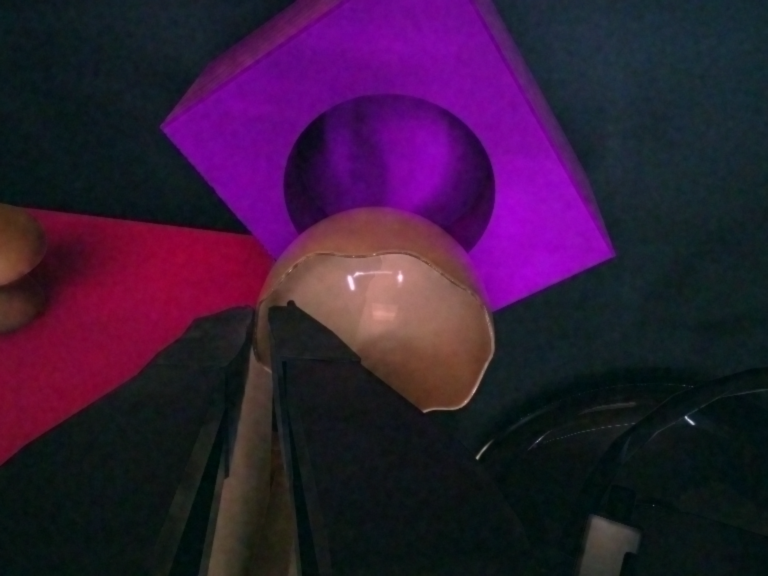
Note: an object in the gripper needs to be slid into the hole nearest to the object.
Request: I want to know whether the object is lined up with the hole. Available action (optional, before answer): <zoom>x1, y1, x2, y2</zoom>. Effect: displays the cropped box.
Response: <zoom>150, 50, 620, 520</zoom>
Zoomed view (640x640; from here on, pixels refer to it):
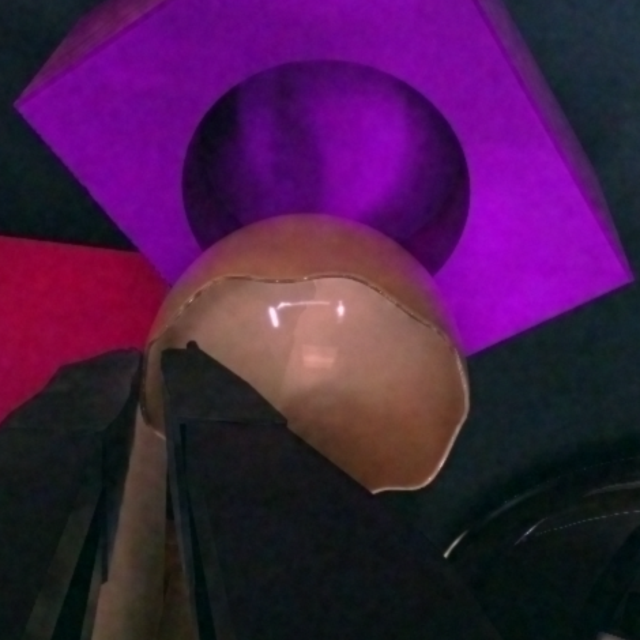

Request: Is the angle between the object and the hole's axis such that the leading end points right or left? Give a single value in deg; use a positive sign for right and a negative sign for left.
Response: 0

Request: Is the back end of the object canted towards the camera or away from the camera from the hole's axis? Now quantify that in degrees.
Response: Away, 5°

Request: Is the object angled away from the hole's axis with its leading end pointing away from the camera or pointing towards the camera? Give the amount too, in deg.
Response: Towards, 5°

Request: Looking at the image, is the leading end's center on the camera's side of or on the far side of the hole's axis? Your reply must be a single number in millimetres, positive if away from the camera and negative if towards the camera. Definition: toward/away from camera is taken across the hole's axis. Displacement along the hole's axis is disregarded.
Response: +11.3

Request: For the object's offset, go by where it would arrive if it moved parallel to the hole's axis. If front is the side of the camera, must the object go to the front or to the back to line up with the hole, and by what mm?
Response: To the front, 11.3 mm.

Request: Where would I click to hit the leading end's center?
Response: (317, 274)

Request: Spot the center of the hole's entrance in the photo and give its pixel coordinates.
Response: (324, 198)

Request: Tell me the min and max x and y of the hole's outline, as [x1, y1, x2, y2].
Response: [182, 59, 470, 316]

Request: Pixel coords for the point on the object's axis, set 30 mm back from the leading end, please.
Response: (301, 408)

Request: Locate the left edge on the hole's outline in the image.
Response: (181, 182)

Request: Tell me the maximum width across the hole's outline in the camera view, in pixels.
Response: 289 px

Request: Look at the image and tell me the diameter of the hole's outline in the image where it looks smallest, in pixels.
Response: 255 px

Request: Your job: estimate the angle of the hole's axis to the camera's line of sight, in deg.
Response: 29°

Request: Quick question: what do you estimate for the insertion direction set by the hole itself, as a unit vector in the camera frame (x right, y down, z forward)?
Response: [0.06, -0.58, 0.81]

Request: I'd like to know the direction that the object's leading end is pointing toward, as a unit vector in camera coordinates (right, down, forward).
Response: [0.07, -0.64, 0.76]

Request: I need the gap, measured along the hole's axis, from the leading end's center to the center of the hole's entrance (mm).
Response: 4.2 mm

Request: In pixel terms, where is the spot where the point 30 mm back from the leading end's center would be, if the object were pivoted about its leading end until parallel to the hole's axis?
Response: (304, 395)

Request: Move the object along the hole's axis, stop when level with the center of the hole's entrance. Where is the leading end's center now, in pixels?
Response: (319, 260)
